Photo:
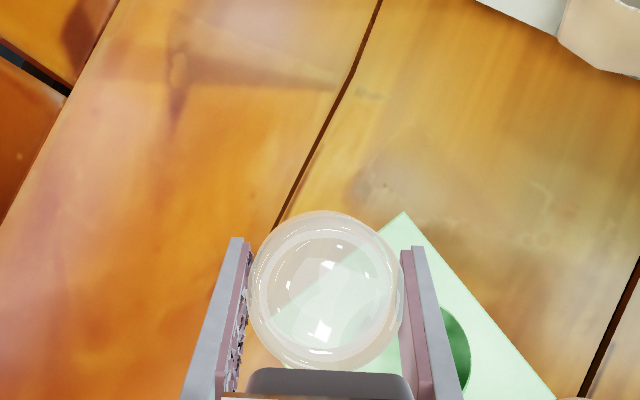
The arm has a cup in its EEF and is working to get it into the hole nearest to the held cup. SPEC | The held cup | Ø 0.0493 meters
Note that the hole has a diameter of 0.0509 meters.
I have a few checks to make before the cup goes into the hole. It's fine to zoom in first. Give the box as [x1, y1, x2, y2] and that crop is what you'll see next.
[90, 10, 480, 400]
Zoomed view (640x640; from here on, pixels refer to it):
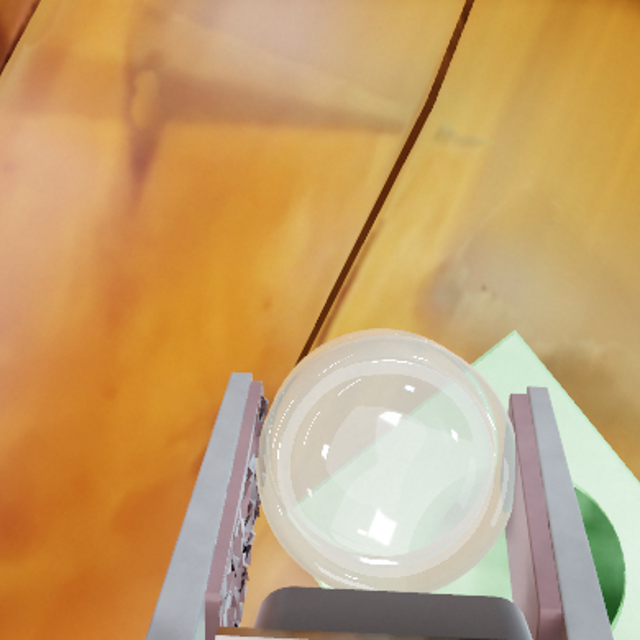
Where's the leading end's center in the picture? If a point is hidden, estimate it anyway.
[381, 445]
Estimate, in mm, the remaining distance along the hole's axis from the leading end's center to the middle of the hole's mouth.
Hard to tell when looking along the axis: probably 32 to 62 mm. A side view would help.
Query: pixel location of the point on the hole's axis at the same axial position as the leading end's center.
[500, 578]
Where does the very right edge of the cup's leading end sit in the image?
[497, 442]
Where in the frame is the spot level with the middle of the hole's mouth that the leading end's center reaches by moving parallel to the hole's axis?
[408, 457]
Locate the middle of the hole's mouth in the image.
[514, 574]
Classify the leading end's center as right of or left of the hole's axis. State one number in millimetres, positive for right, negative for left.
-25
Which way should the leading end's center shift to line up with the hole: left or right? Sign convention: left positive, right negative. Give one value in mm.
-25
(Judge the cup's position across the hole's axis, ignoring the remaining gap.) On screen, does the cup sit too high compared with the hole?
Yes
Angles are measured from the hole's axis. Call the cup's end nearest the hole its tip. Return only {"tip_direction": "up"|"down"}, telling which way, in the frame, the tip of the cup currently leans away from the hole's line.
{"tip_direction": "up"}
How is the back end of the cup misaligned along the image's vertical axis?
Tilted down
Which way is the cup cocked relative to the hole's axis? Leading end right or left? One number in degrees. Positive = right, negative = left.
-11
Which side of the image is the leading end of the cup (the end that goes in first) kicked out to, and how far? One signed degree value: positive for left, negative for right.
11°
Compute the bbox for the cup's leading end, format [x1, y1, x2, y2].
[264, 329, 497, 562]
